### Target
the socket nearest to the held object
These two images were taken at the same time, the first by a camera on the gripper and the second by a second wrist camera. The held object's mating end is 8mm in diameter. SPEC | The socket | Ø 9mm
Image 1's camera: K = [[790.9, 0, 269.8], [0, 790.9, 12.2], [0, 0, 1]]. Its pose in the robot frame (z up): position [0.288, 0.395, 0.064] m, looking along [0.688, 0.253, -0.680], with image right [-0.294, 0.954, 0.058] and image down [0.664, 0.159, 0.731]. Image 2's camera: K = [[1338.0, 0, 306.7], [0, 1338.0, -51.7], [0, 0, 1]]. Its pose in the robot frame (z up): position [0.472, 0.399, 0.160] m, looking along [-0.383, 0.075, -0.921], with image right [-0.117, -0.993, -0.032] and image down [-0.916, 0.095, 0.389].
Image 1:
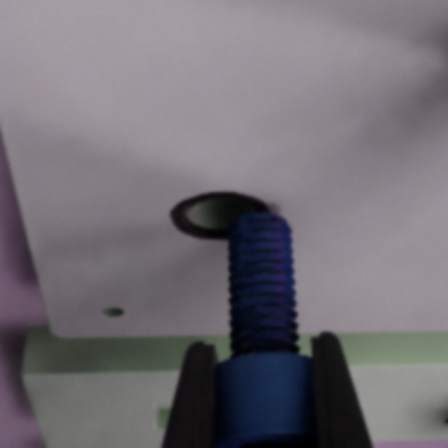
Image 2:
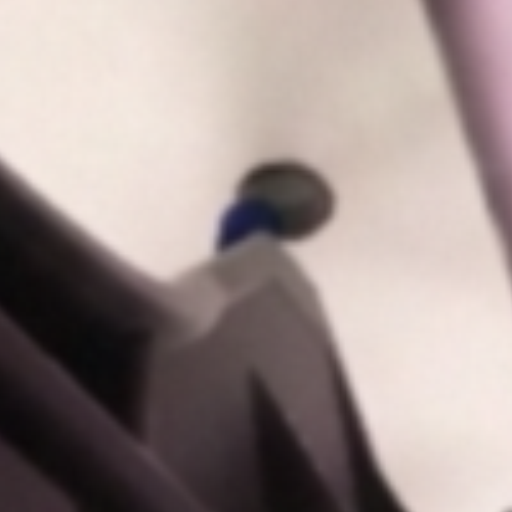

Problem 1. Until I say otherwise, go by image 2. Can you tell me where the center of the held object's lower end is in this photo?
(251, 224)

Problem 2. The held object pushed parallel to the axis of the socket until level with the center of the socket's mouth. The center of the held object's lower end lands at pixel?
(252, 216)

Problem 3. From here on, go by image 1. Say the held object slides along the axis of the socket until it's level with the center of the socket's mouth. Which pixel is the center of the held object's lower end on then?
(258, 213)

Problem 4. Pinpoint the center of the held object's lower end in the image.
(259, 226)

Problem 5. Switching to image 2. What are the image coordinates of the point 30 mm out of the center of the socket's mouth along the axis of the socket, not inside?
(271, 357)

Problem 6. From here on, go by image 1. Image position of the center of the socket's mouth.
(221, 217)

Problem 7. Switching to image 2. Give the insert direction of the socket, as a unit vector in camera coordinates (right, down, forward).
[0.03, -0.39, 0.92]

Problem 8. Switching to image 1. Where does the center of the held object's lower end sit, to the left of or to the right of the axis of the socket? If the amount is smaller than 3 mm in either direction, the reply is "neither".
Right

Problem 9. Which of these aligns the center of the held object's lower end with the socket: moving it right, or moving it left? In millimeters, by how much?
Left, 4.8 mm

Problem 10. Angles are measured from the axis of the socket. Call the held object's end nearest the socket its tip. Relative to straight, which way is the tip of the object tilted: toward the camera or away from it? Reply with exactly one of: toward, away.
toward

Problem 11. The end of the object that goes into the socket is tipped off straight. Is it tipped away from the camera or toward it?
toward

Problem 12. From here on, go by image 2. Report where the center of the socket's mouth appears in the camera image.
(284, 202)

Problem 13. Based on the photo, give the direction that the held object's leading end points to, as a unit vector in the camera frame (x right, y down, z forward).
[0.05, -0.34, 0.94]

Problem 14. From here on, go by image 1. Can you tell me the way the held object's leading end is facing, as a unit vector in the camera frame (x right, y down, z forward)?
[-0.05, -0.77, 0.64]

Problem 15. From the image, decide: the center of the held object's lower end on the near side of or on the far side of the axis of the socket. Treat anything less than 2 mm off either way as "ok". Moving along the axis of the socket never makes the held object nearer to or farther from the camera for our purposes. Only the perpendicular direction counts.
ok

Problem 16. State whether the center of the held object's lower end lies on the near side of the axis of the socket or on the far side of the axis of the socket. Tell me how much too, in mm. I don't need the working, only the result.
Near side, 0.5 mm

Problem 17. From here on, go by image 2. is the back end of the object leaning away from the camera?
no

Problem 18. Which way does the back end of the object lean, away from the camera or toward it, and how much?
Toward the camera, 3 degrees.
